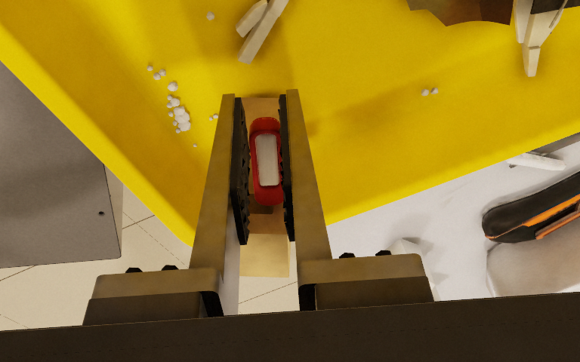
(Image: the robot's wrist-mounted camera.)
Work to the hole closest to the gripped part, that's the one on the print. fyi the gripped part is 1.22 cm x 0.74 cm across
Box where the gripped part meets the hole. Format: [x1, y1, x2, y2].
[210, 110, 350, 250]
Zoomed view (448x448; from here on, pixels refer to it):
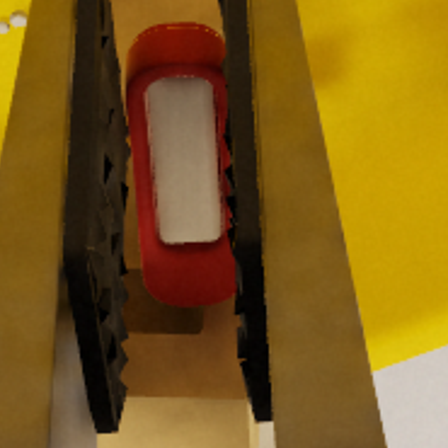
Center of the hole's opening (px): (144, 300)
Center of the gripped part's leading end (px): (195, 286)
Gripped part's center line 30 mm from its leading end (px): (181, 101)
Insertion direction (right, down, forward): [0.02, 0.66, 0.75]
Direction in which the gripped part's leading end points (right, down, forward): [0.03, 0.70, 0.71]
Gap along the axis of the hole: 2.4 mm
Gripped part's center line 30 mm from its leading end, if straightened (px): (182, 112)
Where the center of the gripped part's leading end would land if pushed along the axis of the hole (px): (196, 298)
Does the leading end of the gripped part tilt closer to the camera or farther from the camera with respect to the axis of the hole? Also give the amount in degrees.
Closer, 3.3°
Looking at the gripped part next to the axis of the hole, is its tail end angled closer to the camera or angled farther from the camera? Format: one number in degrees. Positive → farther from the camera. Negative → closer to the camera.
3.3
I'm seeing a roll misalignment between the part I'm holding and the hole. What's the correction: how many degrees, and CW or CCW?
6.5° CW
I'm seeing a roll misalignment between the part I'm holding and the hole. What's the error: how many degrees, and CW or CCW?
6.5° CCW
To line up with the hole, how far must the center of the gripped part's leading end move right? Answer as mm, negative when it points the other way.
-6.4
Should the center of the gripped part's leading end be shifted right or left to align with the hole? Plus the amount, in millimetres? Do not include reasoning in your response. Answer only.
Left, 6.4 mm
